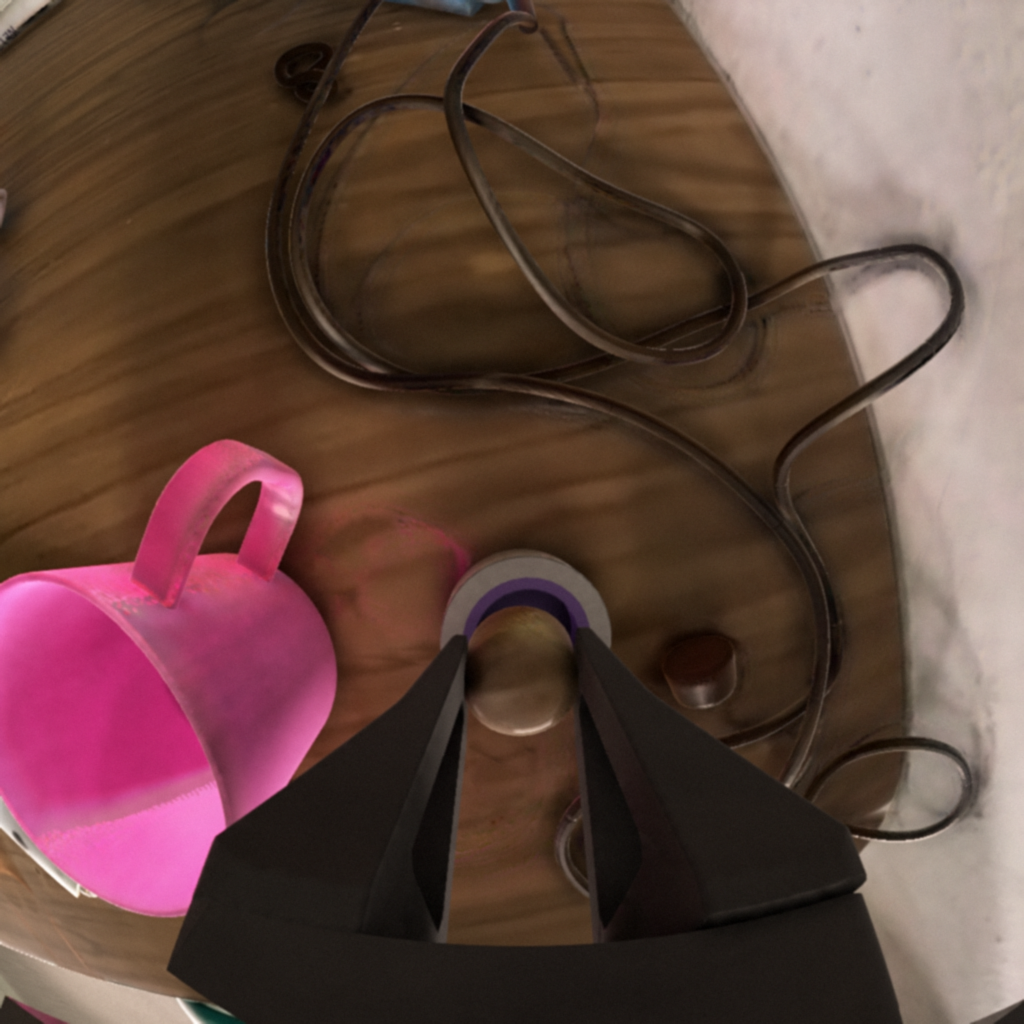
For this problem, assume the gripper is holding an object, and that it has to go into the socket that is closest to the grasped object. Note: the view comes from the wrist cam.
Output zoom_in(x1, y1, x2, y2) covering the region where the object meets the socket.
zoom_in(370, 500, 610, 740)
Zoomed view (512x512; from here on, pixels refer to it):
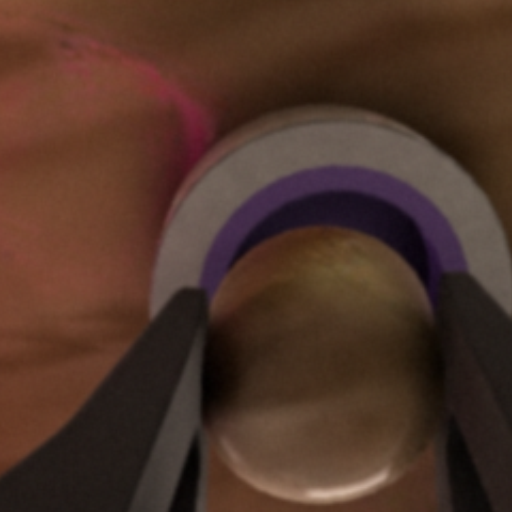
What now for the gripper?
Swing the object's back end 4° right and 2° toward the top of the picture, pivoting on its leading end. Shift the object 3.9 mm right and 2.8 mm toward the bottom of the picture. Then push it straight in.
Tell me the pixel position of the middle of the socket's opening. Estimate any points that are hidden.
(334, 302)
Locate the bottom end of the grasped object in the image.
(319, 333)
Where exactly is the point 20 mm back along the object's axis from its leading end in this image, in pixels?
(321, 398)
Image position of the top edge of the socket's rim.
(335, 189)
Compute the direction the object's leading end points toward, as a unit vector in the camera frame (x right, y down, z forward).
[0.00, -0.05, 1.00]
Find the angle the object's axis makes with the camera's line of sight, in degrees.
19°
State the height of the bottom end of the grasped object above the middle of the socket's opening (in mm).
24.4 mm
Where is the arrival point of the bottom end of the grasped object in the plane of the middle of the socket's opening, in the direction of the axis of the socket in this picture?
(306, 283)
